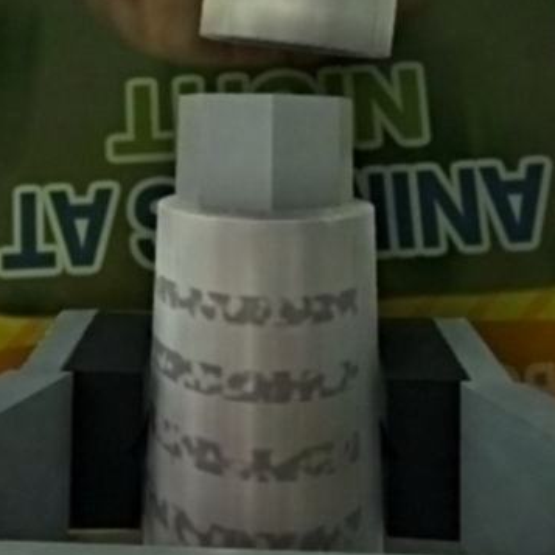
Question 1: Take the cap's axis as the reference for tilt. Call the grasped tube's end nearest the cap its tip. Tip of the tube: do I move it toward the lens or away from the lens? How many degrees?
Toward the lens, 5°
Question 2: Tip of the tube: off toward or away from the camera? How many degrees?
Away, 5°
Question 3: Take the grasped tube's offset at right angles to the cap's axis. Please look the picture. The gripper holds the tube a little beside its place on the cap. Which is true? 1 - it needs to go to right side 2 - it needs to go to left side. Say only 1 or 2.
1
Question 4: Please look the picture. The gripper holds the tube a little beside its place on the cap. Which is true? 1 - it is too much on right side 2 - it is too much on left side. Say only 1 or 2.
2
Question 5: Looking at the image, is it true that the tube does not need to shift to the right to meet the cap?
No
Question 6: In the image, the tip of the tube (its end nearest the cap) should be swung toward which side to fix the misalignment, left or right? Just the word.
right
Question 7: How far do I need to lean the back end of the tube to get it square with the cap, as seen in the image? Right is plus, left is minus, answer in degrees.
-6°
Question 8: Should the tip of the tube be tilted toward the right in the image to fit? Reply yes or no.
yes
